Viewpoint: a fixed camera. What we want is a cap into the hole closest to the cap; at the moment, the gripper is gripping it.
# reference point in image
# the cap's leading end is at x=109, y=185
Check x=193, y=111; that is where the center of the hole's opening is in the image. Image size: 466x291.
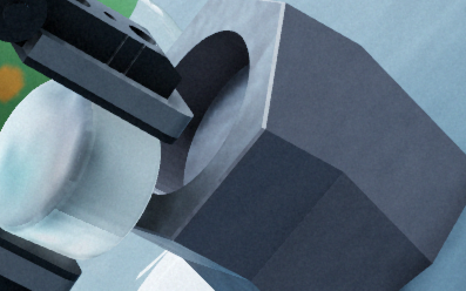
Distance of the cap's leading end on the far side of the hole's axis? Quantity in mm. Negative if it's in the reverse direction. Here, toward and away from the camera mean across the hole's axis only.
-7.4
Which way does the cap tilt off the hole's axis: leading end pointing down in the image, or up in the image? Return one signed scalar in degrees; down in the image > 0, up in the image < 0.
-1
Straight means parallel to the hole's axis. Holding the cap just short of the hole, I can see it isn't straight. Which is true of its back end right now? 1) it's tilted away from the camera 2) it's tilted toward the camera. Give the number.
2
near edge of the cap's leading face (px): x=149, y=207
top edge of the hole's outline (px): x=235, y=31
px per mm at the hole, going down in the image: 5.1
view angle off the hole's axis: 64 deg
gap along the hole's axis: 12.1 mm
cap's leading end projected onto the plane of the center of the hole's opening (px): x=159, y=211
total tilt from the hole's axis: 8 deg
